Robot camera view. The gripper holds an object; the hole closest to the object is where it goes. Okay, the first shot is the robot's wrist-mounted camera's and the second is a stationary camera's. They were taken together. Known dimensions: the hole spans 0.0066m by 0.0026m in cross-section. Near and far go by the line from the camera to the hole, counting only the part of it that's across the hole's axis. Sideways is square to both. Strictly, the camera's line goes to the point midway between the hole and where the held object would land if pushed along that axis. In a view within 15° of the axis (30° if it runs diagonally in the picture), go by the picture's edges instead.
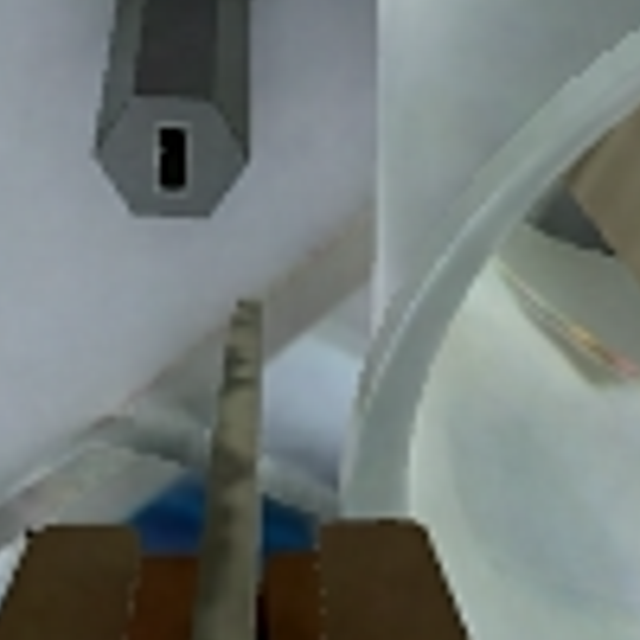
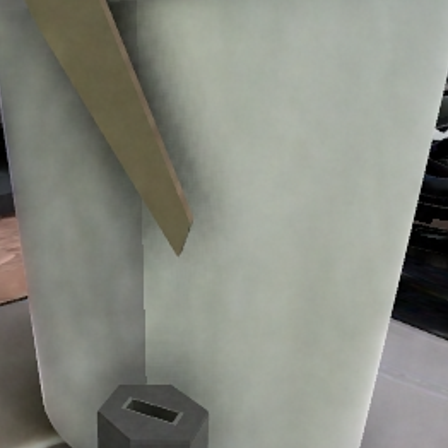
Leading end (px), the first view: (249, 303)
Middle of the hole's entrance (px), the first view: (171, 159)
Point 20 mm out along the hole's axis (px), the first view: (162, 275)
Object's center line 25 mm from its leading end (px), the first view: (246, 375)
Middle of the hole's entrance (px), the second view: (151, 410)
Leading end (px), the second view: (183, 253)
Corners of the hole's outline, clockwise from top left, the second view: (132, 398), (179, 412), (172, 423), (125, 408)
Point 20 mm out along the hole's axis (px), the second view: (152, 283)
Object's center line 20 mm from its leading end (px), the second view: (125, 121)
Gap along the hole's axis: 22 mm
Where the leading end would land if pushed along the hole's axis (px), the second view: (181, 386)
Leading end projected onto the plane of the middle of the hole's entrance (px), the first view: (250, 176)
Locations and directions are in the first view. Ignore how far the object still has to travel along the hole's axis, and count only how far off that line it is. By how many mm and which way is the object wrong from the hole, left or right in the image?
8 mm right
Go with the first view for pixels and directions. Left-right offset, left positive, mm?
-8 mm
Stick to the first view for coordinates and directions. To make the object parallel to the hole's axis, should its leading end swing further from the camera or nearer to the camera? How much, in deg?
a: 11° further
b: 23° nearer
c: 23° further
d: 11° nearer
b
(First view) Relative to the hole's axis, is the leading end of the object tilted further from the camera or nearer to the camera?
Further
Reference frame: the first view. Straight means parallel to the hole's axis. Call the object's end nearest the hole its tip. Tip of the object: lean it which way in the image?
Left
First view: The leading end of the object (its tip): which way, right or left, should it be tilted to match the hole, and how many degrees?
Left, 2°
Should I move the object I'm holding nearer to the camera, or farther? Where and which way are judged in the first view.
I should move it nearer.
